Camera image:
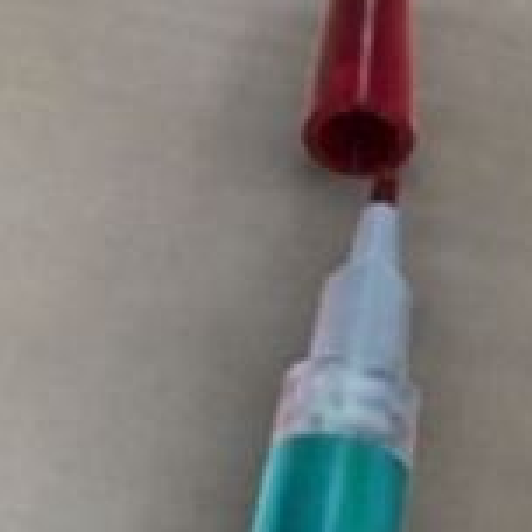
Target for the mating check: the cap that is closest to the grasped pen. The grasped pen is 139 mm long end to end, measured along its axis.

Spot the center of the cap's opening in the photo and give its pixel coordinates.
(358, 140)
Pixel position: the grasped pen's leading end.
(387, 177)
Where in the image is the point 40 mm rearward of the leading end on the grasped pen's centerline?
(345, 434)
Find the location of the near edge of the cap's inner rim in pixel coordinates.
(359, 110)
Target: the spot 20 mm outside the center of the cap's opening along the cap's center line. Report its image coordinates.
(349, 250)
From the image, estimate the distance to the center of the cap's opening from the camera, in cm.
12.2 cm
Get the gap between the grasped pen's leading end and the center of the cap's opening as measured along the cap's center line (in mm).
6.8 mm
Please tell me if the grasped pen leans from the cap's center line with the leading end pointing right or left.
right
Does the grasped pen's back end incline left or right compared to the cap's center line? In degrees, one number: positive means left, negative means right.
5
